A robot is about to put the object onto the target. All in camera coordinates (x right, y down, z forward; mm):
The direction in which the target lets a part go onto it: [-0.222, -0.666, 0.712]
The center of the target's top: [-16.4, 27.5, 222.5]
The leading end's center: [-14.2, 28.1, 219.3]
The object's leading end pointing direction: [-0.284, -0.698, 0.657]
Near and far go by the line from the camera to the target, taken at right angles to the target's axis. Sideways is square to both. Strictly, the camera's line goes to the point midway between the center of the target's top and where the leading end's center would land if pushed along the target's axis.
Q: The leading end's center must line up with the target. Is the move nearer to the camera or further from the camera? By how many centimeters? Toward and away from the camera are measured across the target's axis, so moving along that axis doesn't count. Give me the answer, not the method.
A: 0.2 cm further

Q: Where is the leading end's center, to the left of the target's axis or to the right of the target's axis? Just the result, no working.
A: right

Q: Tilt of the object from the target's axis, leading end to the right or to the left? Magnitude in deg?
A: 3 degrees left

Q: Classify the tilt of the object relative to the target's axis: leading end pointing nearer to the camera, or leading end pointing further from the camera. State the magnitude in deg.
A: 4 degrees nearer
